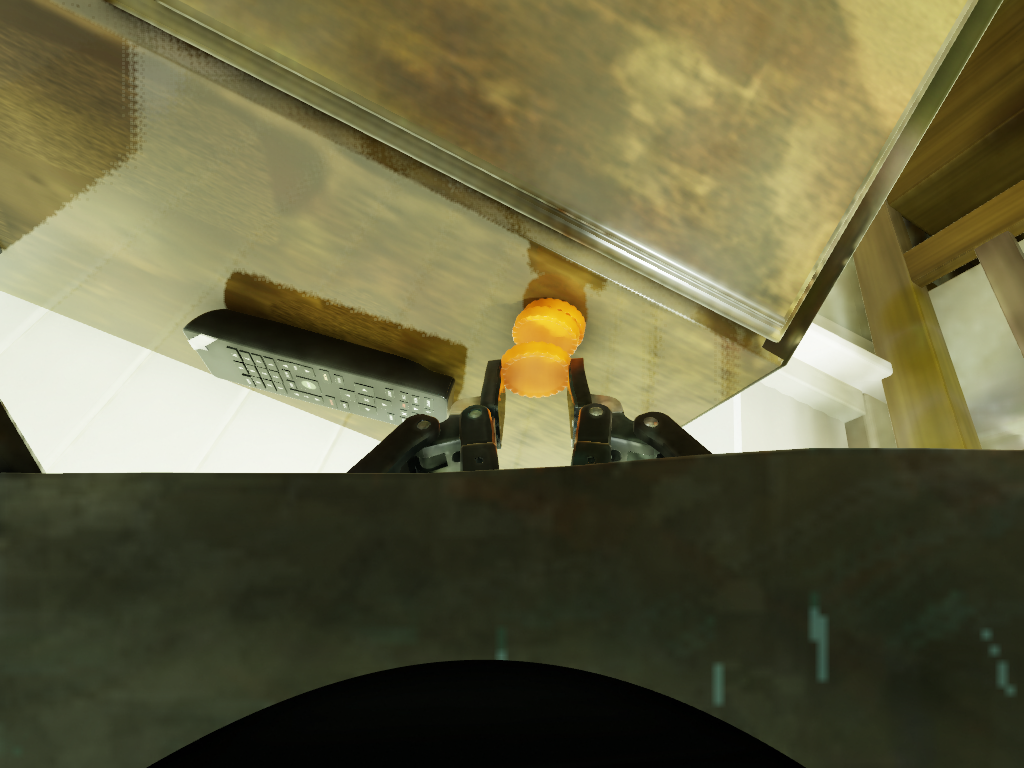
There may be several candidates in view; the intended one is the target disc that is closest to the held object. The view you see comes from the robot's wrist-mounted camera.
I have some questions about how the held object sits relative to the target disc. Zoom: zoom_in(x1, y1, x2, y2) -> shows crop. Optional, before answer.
zoom_in(470, 270, 630, 430)
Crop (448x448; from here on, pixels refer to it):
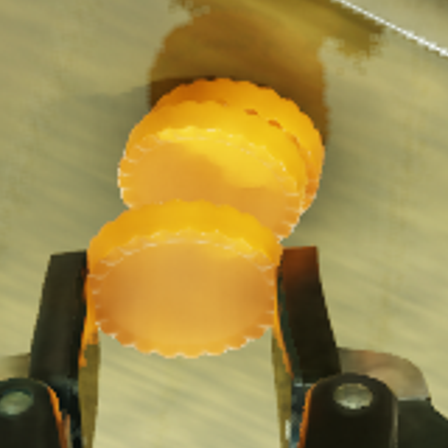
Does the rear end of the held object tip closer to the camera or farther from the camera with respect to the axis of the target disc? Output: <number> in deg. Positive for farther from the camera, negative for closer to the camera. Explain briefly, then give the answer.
Leading end at (184, 265)
10 mm back along its center line: (184, 315)
If it were straight, that would be at (170, 315)
The difference has a component of 2.5 px closer to the camera
At about 3.71 px/mm, that's 2.5 / 3.71 = 0.7 mm
Its rear end leans asin(0.7 / 10) = 4° that way, so its leading end points farther from the camera
Final answer: -4
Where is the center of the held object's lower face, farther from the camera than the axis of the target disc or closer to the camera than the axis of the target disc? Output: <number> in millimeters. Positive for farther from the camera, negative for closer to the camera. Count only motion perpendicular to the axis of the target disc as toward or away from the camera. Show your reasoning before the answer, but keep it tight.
Leading end at (184, 265), target disc at (208, 196)
Gap along the axis ≈ 18.8 mm
Pushed straight on, it lands at (208, 179)
Its miss has a component of 16.4 px closer to the camera
Scale that way ≈ 3.89 px/mm
Offset = 16.4 / 3.89 = 4.2 mm
Final answer: -4.2
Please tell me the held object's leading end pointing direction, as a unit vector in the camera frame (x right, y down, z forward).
[0.03, -0.79, 0.61]
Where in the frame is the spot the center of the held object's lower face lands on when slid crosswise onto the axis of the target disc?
(184, 282)
